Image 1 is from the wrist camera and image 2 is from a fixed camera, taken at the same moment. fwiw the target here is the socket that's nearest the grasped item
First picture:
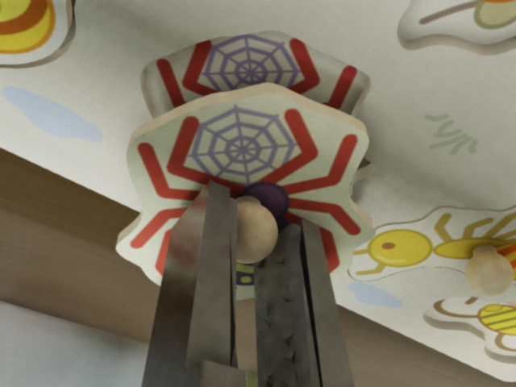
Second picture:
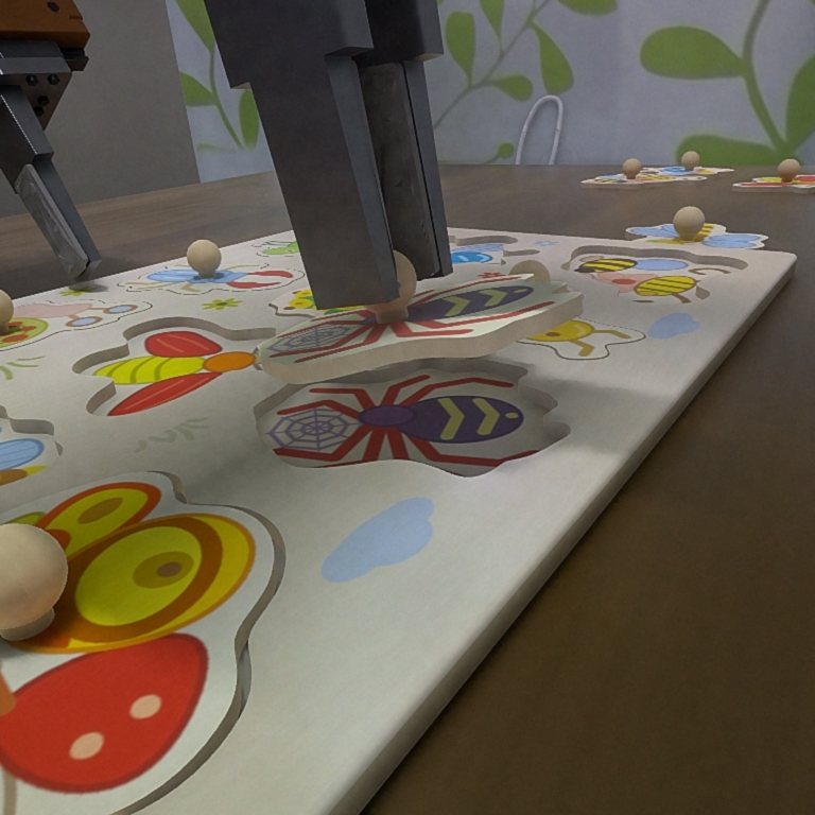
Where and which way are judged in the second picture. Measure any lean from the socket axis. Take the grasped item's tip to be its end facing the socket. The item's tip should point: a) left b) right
a
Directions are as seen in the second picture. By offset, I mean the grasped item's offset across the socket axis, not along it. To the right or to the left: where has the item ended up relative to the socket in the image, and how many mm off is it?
To the right, 2 mm
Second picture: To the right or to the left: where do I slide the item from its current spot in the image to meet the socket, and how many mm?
To the left, 2 mm
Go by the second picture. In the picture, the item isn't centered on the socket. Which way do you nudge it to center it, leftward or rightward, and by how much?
Leftward, 2 mm
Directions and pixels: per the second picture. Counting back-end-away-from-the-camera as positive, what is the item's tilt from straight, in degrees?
6 degrees
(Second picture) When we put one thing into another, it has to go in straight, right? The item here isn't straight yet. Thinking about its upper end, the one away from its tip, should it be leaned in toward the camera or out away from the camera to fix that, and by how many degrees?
In toward the camera, 6 degrees.
